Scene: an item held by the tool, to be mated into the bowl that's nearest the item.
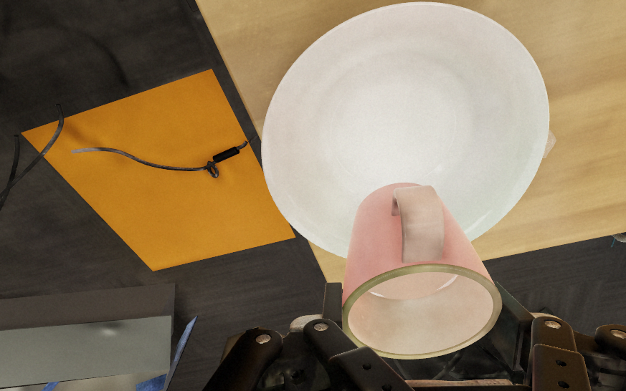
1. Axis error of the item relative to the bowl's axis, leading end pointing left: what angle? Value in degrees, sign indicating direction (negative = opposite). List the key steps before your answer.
Leading end at (399, 218)
50 mm back along its center line: (413, 289)
If it were straight, that would be at (415, 287)
The difference has a component of 2.6 px left
At about 2.25 px/mm, that's 2.6 / 2.25 = 1.2 mm
Its tail end leans asin(1.2 / 50) = 1° that way, so its leading end points right
Final answer: -1
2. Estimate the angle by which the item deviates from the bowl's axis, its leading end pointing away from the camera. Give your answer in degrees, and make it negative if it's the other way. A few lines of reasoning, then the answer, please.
If it were straight, the item would be seen about 40° from end-on
It's seen about 41° from end-on
Its tail end leans 41 - 40 = 1° away from the camera, so its leading end points towards the camera
Final answer: -1
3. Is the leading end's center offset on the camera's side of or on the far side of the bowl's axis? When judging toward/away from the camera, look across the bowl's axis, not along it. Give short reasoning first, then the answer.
Leading end at (399, 218), bowl at (402, 167)
Gap along the axis ≈ 22.1 mm
Pushed straight in, it lands at (393, 195)
Its miss has a component of 24.3 px away from the camera
Scale that way ≈ 1.41 px/mm
Offset = 24.3 / 1.41 = 17.2 mm
Final answer: far side
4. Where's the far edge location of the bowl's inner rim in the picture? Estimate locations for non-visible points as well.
(425, 257)
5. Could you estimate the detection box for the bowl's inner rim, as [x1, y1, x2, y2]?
[266, 10, 544, 261]
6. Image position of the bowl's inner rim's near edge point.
(365, 19)
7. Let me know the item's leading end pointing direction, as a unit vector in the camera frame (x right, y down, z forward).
[-0.02, -0.66, 0.75]
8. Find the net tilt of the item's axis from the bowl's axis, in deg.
2°
